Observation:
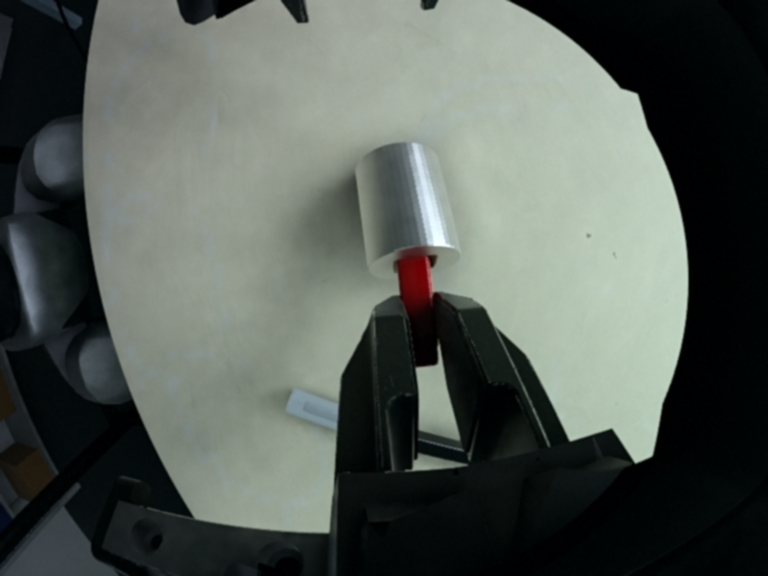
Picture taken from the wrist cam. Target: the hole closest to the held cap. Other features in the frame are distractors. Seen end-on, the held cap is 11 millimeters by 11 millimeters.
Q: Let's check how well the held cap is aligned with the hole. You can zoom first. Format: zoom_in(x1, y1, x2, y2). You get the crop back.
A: zoom_in(330, 220, 520, 410)
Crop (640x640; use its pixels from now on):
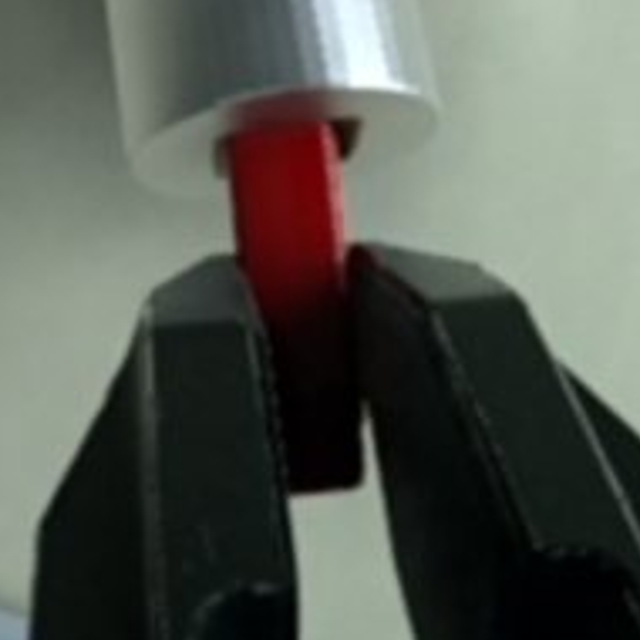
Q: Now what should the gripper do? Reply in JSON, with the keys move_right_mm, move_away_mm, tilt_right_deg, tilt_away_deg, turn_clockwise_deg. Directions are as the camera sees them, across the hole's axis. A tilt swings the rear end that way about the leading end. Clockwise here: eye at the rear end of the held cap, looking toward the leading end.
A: {"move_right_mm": 0.4, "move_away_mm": 5.0, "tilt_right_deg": 4, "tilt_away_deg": 0, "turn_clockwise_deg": 8}
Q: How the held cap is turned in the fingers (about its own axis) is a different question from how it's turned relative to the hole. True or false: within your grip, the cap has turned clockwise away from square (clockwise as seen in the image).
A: False
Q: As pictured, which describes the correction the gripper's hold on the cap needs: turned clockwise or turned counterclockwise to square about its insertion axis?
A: It needs to be turned clockwise.
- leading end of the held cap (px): (281, 144)
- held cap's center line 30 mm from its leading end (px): (311, 441)
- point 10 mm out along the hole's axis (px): (302, 240)
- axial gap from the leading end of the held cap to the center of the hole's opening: 1.0 mm
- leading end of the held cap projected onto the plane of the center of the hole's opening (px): (279, 134)
